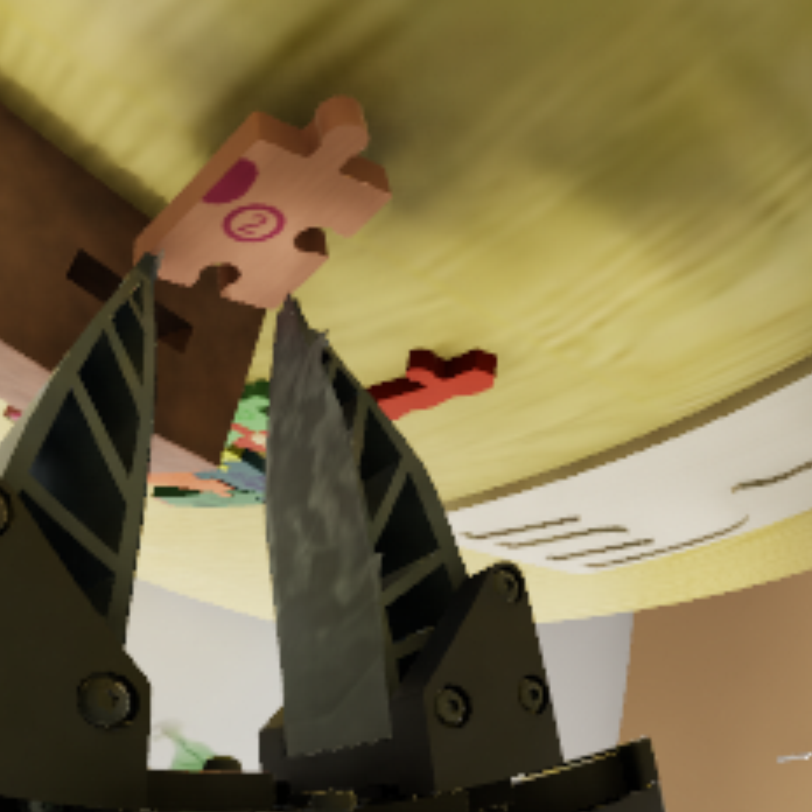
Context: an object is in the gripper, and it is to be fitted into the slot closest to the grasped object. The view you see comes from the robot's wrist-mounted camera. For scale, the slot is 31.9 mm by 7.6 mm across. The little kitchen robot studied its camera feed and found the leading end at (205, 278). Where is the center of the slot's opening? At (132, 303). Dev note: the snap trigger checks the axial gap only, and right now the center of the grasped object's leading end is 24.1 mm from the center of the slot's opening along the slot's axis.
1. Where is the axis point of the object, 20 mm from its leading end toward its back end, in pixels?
(267, 221)

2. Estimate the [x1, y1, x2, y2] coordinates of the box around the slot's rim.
[65, 247, 193, 354]

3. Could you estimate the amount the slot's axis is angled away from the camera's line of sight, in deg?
35.7

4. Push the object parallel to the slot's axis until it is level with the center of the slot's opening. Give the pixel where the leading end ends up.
(134, 305)

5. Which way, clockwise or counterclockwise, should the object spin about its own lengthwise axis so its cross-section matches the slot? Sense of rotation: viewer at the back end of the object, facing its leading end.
clockwise

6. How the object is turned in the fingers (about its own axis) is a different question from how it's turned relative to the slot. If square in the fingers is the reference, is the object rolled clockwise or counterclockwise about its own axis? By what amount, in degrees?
6.6° counterclockwise

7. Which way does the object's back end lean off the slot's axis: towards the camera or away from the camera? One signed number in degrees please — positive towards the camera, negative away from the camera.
-1.9

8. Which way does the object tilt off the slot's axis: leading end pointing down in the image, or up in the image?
down

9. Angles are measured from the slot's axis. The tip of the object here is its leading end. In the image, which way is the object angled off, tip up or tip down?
Tip down
